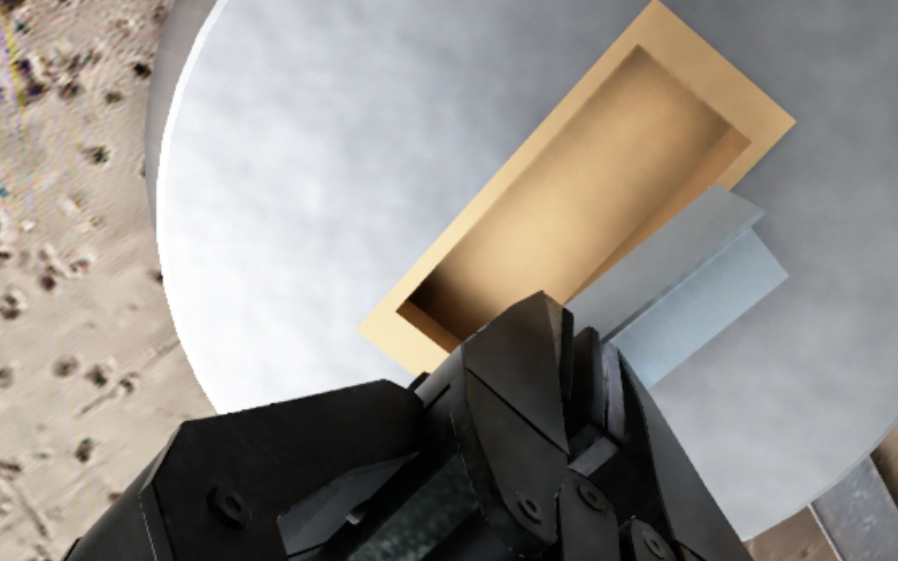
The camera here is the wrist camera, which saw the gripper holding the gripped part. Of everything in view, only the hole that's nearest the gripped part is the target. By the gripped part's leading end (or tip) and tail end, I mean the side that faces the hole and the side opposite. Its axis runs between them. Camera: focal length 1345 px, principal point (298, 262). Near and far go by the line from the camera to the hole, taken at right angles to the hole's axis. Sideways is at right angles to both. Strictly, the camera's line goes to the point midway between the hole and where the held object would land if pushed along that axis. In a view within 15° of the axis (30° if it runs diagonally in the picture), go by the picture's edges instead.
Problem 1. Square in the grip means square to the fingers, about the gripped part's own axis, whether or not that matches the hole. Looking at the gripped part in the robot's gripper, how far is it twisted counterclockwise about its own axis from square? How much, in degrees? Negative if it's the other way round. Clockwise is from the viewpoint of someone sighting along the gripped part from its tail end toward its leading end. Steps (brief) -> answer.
Across its leading end, its midline runs from (484, 445) to (751, 229)
Square in the fingers, that would run from (504, 463) to (731, 209)
So it's rolled about 10° clockwise
Answer: -10
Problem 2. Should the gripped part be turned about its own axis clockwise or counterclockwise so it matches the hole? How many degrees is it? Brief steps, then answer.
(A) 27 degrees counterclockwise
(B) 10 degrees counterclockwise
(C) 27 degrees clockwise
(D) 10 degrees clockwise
Across its leading end, its midline runs from (484, 445) to (751, 229)
Matched to the hole, that would run from (504, 464) to (731, 208)
So it's rolled about 10° clockwise
Answer: B
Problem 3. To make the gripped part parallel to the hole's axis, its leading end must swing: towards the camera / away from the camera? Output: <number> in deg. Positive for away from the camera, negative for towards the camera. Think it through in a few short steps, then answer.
Leading end at (615, 339)
10 mm back along its center line: (636, 361)
If it were straight, that would be at (629, 368)
The difference has a component of 3.0 px towards the camera
At about 6.9 px/mm, that's 3.0 / 6.9 = 0.4 mm
Its tail end leans asin(0.4 / 10) = 2° that way, so its leading end points away from the camera
Answer: -2
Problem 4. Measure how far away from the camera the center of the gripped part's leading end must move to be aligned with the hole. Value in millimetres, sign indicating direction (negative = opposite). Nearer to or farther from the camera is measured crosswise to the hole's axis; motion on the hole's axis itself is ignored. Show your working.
Leading end at (615, 339), hole at (568, 229)
Gap along the axis ≈ 15.4 mm
Pushed straight in, it lands at (596, 299)
Its miss has a component of 75.2 px away from the camera
Scale that way ≈ 6.29 px/mm
Offset = 75.2 / 6.29 = 12.0 mm
Answer: -12.0
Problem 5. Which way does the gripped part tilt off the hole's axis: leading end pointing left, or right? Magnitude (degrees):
7 degrees left
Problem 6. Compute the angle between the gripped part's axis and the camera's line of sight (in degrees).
23
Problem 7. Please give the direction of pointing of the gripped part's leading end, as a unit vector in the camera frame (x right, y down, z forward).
[-0.05, -0.24, 0.97]
